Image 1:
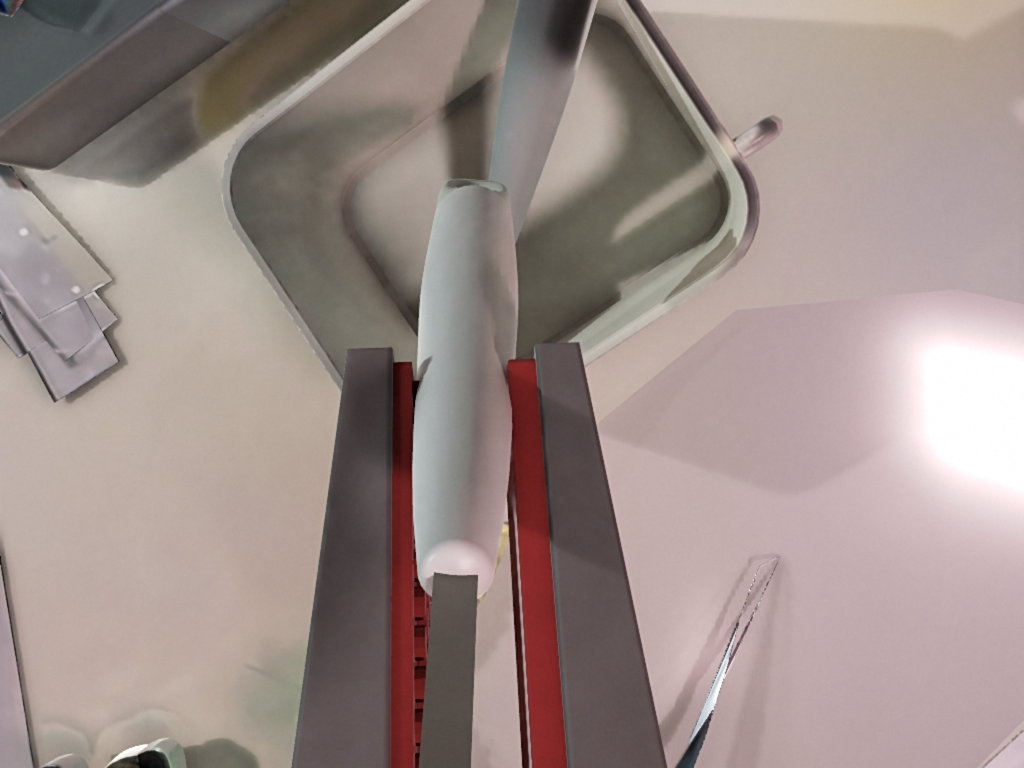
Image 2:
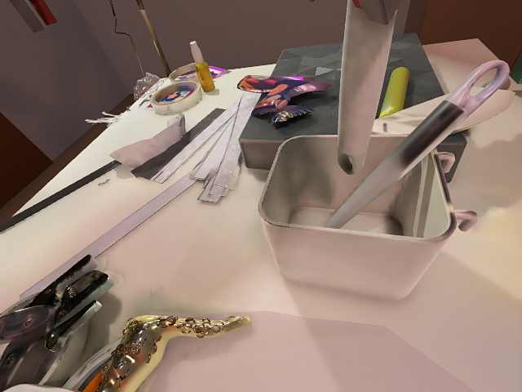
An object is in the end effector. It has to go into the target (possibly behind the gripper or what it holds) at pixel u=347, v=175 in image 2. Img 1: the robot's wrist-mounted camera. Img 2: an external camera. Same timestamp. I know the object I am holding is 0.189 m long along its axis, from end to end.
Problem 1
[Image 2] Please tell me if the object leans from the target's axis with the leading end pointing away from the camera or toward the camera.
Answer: away

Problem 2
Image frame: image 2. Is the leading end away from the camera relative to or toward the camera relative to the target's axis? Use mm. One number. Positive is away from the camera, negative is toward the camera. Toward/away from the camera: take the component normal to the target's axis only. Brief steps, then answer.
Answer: Leading end at (349, 170), target at (347, 175)
Gap along the axis ≈ 3.0 mm
Pushed straight in, it lands at (348, 174)
Its miss has a component of 1.3 px away from the camera
Scale that way ≈ 1.23 px/mm
Offset = 1.3 / 1.23 = 1.1 mm
Answer: 1.1
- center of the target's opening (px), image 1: (479, 199)
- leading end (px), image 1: (474, 193)
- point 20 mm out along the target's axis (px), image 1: (457, 197)
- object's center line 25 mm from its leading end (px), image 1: (472, 225)
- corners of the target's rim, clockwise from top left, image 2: (284, 137), (428, 136), (457, 242), (256, 220)
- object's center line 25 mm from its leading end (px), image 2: (352, 142)
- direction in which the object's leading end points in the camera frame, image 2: [0.25, 0.42, 0.87]
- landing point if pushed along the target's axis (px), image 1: (477, 193)
